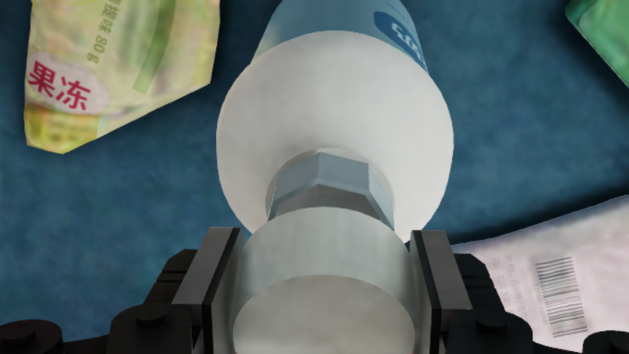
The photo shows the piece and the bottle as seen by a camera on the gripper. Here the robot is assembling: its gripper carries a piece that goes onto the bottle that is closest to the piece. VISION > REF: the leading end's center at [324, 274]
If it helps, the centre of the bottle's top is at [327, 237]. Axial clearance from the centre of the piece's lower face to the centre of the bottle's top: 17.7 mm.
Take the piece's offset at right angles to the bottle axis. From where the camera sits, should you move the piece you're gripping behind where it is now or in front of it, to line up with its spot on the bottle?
Behind
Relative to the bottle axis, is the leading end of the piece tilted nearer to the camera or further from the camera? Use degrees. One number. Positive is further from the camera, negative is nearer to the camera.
-10.7
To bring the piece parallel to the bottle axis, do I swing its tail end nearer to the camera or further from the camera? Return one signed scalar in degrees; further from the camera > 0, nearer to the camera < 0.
-10.7
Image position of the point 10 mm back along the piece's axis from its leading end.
[324, 310]
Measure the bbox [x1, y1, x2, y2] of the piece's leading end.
[237, 207, 412, 332]
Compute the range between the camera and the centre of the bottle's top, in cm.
16.8 cm
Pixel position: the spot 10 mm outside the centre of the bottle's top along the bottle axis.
[326, 261]
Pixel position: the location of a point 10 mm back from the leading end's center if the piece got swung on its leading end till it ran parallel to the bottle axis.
[322, 303]
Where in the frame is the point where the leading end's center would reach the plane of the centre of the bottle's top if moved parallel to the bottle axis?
[327, 230]
